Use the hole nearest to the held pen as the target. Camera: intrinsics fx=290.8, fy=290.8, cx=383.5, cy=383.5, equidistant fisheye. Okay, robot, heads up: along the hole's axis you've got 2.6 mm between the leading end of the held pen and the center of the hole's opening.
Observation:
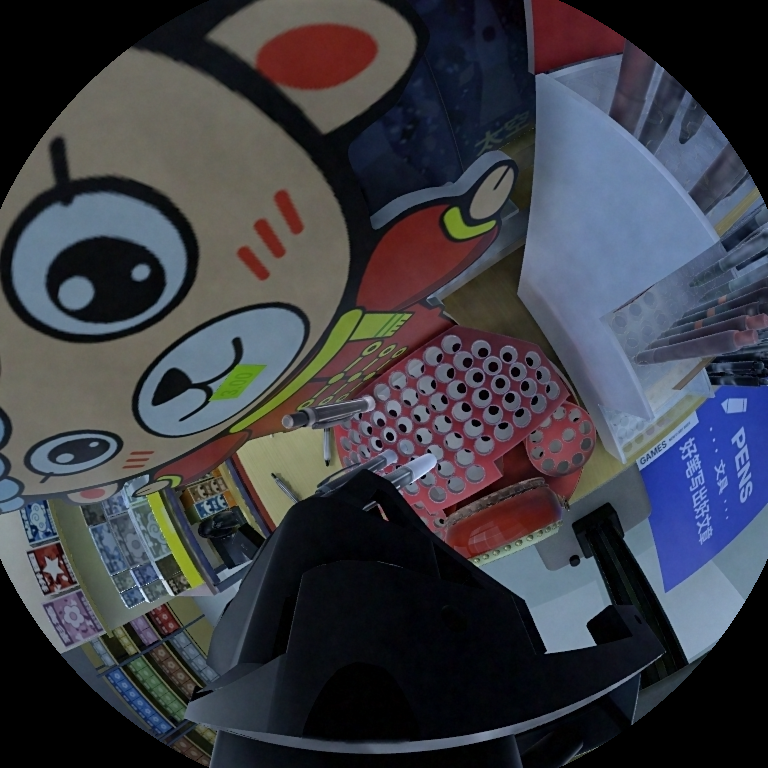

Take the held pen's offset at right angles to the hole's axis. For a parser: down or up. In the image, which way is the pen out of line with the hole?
down

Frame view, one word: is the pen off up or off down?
down

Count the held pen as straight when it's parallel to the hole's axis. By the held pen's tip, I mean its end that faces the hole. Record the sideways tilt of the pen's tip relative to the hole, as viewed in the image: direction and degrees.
Right, 5°

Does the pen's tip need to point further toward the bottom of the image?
No

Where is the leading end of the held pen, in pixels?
[435, 457]

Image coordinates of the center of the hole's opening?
[434, 453]

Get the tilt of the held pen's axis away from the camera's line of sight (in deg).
19

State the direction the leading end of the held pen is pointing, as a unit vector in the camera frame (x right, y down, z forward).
[0.44, 0.06, 0.89]

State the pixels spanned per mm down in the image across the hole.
1.3

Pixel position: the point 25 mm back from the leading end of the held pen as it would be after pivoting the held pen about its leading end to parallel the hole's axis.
[426, 468]

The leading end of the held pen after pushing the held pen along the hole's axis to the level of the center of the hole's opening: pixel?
[435, 456]

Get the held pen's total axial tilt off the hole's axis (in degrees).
8
